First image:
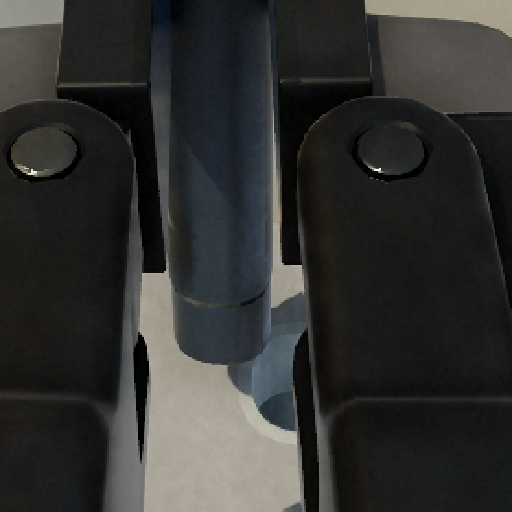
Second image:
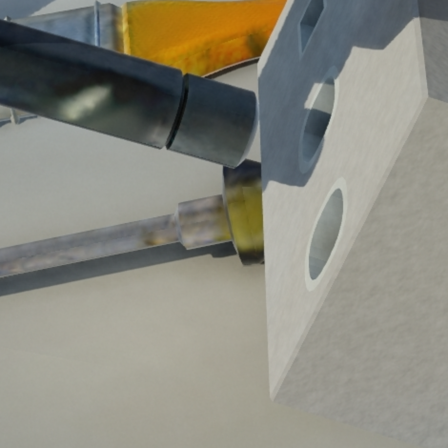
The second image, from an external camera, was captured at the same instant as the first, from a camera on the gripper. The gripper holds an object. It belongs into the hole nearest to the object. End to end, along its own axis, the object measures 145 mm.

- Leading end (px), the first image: [222, 328]
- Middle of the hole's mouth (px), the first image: [306, 382]
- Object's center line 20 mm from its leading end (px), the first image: [219, 213]
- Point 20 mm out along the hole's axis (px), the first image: [308, 282]
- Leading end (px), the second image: [250, 131]
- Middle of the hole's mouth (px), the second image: [318, 119]
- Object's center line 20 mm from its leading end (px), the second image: [118, 95]
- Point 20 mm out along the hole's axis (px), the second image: [191, 78]
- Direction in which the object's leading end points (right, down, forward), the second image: [0.95, 0.26, 0.17]
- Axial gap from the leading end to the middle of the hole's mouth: 11 mm
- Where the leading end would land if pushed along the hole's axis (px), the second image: [321, 154]
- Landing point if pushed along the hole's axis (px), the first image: [223, 381]
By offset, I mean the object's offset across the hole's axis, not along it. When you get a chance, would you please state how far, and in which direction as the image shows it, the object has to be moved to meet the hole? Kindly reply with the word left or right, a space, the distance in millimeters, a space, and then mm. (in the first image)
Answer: right 10 mm
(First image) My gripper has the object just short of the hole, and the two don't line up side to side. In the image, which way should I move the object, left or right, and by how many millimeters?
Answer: Right, 10 mm
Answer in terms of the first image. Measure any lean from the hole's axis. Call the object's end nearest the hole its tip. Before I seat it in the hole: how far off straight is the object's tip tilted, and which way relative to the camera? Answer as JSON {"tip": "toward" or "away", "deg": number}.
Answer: {"tip": "toward", "deg": 3}
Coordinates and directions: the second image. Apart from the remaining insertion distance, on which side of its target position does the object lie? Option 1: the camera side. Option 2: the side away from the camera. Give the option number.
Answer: 1
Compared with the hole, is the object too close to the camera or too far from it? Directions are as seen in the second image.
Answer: Too close
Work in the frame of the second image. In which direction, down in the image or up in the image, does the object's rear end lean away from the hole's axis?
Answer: Down
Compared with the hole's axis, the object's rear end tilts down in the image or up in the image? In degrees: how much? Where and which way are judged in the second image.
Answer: 2 degrees down
